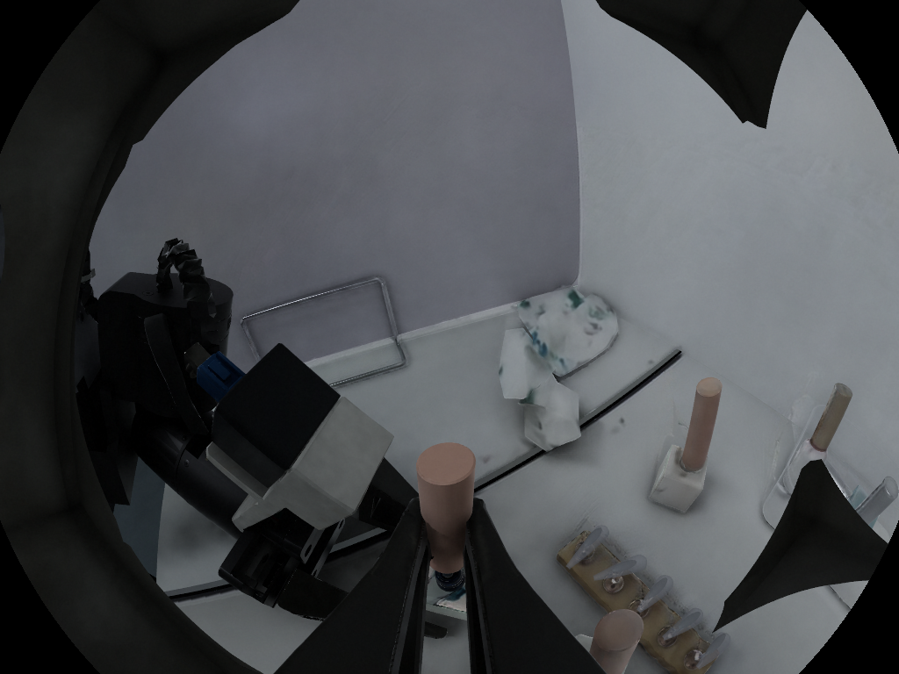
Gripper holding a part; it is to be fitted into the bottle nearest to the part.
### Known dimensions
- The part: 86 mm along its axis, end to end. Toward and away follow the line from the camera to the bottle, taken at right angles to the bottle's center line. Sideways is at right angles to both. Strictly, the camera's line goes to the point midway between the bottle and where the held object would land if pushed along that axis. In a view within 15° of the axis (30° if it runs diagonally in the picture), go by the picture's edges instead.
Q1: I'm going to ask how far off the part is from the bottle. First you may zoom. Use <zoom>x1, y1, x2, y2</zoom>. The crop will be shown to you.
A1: <zoom>400, 510, 500, 610</zoom>
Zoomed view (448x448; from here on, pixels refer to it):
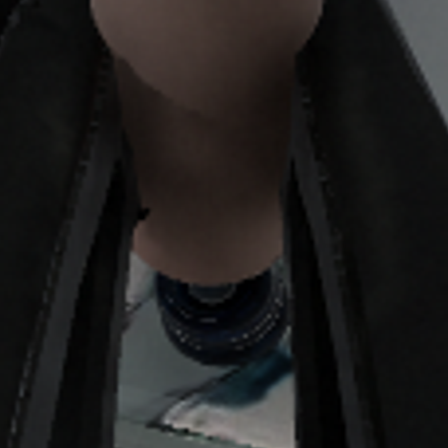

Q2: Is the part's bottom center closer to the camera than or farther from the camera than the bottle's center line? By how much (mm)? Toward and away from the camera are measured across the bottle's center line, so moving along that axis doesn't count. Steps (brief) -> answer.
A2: Bottom at (212, 286), bottle at (212, 275)
Gap along the axis ≈ 2.8 mm
Pushed straight in, it lands at (215, 294)
Its miss has a component of 18.6 px closer to the camera
Scale that way ≈ 9.22 px/mm
Offset = 18.6 / 9.22 = 2.0 mm
So: Closer, 2.0 mm

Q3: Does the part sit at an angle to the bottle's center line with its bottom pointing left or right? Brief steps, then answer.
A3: Bottom at (212, 286)
50 mm back along its center line: (208, 77)
If it were straight, that would be at (126, 81)
The difference has a component of 77.5 px right
At about 14.69 px/mm, that's 77.5 / 14.69 = 5.3 mm
Its tail end leans asin(5.3 / 50) = 6° that way, so its bottom points left
So: Left

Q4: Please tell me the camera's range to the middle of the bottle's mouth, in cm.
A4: 15.7 cm

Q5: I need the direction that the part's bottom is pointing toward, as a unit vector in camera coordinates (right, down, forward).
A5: [0.00, 0.85, 0.53]
